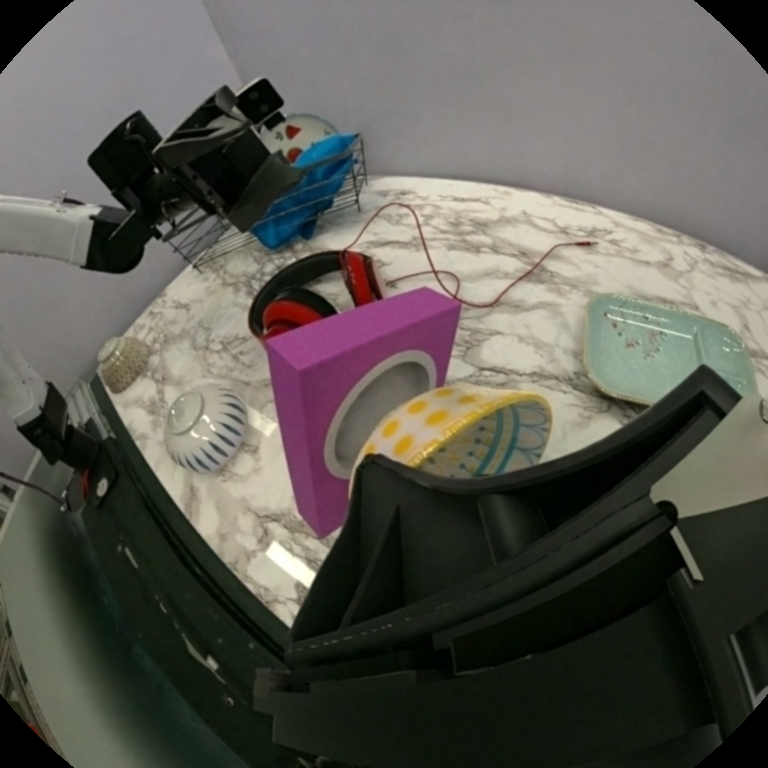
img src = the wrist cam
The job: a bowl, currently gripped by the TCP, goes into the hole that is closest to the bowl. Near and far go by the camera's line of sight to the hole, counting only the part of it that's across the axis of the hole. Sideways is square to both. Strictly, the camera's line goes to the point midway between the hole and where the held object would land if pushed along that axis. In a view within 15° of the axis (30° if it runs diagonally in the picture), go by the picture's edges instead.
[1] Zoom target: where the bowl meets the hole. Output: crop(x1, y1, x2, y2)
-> crop(260, 330, 490, 560)
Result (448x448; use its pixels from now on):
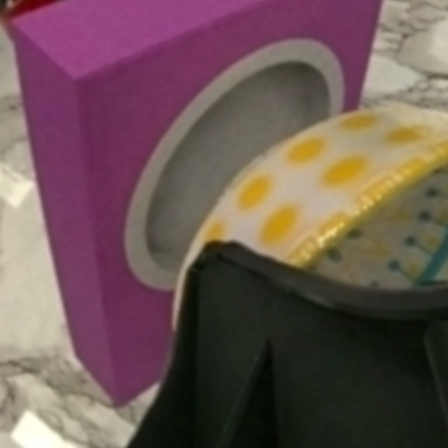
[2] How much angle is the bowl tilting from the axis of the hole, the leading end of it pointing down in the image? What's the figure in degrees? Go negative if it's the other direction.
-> -8
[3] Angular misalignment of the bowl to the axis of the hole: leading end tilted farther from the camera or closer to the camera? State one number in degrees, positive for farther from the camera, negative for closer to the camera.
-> 11
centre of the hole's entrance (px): (245, 173)
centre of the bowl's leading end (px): (285, 207)
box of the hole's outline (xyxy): [144, 61, 330, 273]
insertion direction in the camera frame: [-0.68, -0.50, 0.54]
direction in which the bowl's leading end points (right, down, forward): [-0.51, -0.52, 0.69]
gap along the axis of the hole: 17.4 mm
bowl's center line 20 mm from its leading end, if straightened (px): (336, 247)
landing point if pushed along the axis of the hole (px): (244, 174)
